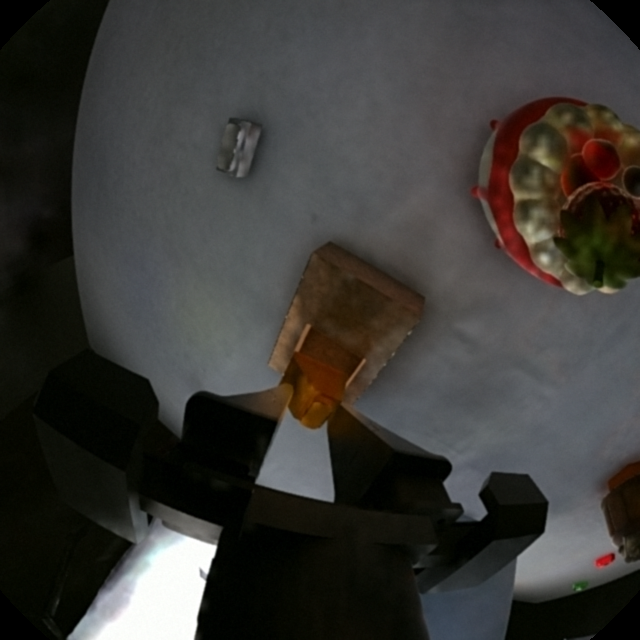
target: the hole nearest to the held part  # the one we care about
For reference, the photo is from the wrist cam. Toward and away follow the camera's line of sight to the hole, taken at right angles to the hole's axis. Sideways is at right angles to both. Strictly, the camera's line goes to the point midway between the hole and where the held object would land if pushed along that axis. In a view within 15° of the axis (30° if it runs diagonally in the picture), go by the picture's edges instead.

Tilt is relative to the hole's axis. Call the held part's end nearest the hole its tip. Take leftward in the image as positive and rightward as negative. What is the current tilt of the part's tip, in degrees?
12°

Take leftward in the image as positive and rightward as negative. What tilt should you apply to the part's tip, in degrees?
-12°

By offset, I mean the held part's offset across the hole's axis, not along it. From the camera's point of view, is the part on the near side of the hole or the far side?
The far side.

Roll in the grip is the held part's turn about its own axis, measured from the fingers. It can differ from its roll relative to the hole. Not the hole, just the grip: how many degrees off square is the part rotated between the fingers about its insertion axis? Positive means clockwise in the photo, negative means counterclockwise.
2°

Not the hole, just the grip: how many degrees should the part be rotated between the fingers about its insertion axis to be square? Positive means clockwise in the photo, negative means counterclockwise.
-2°
